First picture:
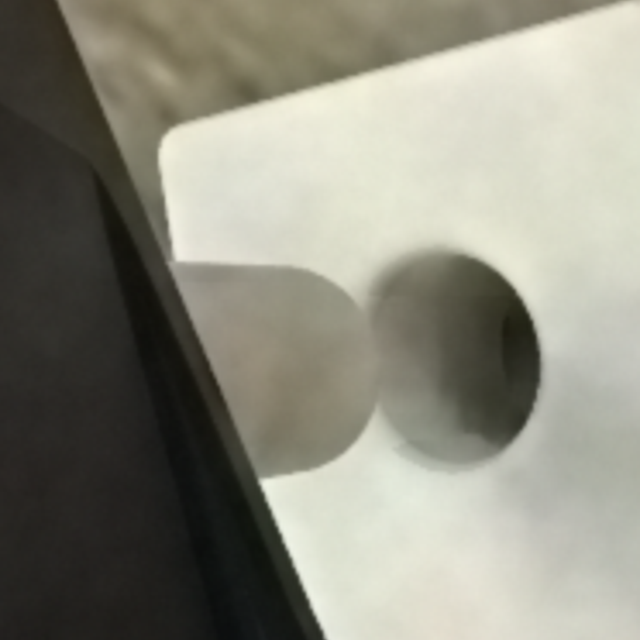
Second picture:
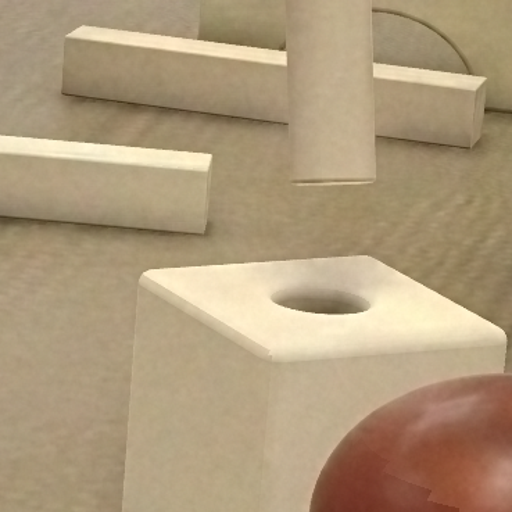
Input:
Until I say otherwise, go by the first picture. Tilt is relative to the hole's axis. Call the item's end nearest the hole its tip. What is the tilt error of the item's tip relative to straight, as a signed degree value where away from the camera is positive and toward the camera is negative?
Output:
+17.0°
